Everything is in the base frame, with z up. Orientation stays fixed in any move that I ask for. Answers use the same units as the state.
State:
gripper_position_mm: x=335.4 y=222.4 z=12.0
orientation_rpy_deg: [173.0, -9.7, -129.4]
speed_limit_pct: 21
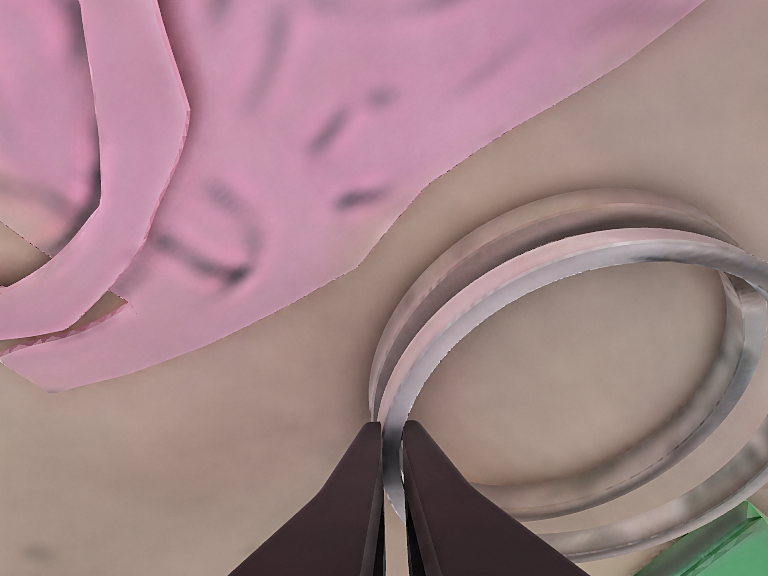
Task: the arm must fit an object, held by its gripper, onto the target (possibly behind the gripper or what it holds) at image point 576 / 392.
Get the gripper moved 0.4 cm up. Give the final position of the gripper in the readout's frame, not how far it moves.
x=335.4 y=222.4 z=16.0
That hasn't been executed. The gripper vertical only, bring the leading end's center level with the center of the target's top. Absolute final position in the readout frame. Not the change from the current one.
x=335.4 y=222.4 z=5.0
